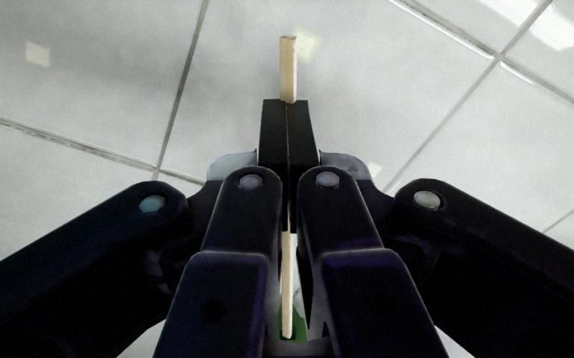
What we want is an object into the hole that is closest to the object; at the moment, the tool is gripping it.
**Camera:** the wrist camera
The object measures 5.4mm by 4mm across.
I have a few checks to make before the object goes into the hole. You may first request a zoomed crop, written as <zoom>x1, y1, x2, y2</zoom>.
<zoom>240, 258, 340, 358</zoom>
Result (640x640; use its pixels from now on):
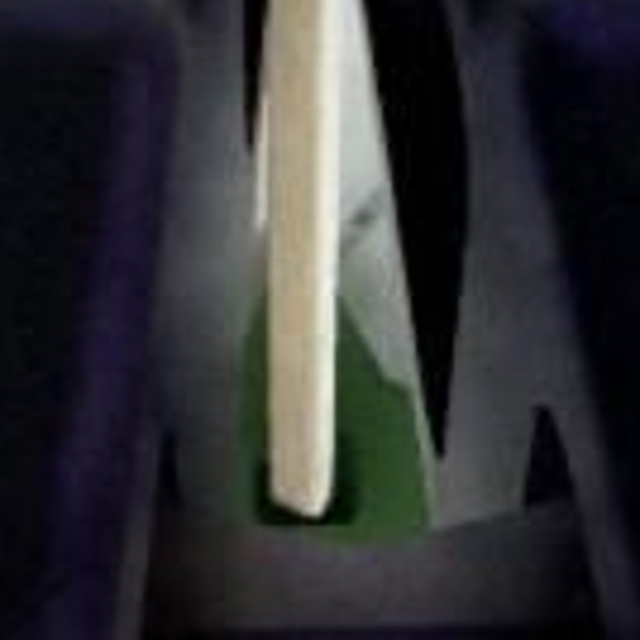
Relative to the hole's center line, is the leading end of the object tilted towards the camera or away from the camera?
Away
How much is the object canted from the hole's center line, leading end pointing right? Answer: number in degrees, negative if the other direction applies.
0
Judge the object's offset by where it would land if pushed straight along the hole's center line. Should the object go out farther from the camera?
Yes
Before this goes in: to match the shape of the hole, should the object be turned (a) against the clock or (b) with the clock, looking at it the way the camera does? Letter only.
a
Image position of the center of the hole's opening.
(306, 479)
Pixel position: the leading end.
(301, 490)
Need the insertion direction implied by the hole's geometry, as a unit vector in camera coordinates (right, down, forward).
[0.00, 0.77, 0.63]
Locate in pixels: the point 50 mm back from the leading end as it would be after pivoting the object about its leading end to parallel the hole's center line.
(300, 201)
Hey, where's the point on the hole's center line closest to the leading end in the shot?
(306, 459)
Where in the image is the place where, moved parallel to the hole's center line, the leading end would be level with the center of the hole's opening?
(301, 509)
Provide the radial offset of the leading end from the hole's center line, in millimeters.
3.1 mm
